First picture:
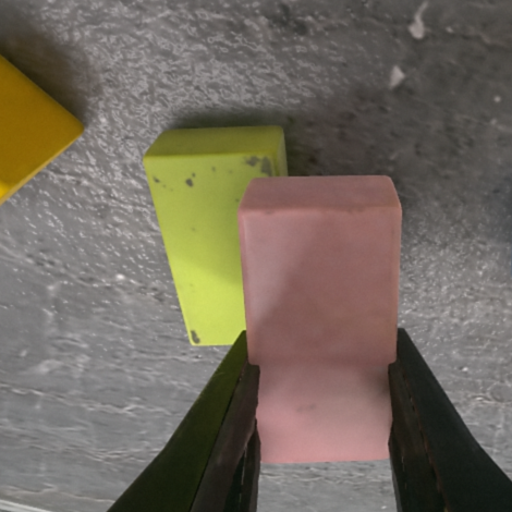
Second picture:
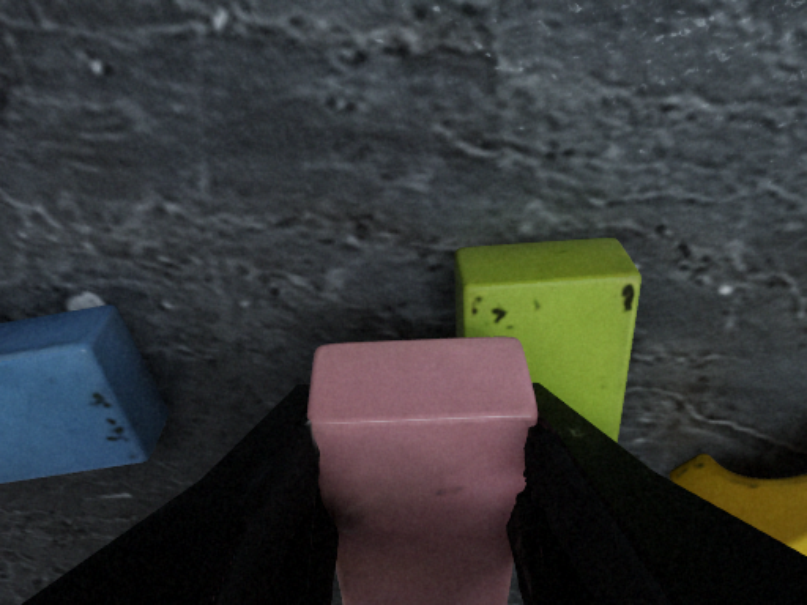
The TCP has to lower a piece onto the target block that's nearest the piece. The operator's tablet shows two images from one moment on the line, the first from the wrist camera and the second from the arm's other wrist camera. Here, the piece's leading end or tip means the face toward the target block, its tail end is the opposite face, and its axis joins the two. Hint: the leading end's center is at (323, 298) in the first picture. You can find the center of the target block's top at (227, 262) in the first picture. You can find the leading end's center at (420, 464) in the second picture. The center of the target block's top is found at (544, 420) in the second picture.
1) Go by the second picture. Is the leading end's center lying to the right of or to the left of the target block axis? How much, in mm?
Left, 23.3 mm
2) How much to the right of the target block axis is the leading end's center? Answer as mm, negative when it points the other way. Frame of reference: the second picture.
-23.3
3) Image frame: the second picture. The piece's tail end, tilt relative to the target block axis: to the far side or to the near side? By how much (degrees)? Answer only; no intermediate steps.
Far side, 9 deg
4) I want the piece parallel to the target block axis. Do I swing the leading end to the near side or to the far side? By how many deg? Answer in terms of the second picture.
Far side, 9 deg
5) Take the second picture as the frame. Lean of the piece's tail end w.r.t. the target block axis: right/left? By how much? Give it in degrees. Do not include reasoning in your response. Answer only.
Left, 1 deg
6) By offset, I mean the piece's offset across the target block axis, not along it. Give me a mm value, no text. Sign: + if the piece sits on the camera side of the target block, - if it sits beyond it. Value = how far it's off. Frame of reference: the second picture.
5.0
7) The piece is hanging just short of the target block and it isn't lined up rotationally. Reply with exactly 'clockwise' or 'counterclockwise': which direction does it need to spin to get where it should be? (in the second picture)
counterclockwise
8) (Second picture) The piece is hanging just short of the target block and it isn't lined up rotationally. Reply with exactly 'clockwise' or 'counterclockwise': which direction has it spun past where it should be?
clockwise
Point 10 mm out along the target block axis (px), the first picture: (218, 293)
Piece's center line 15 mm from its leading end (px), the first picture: (321, 348)
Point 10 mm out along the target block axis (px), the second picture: (556, 459)
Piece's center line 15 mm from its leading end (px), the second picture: (425, 545)
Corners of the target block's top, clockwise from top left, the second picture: (461, 286), (646, 273), (608, 524), (467, 532)
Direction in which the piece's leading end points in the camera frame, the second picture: [-0.03, -0.64, 0.77]
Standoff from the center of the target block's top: 11.1 mm
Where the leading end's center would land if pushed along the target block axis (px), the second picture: (418, 420)
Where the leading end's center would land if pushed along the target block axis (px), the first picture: (323, 263)
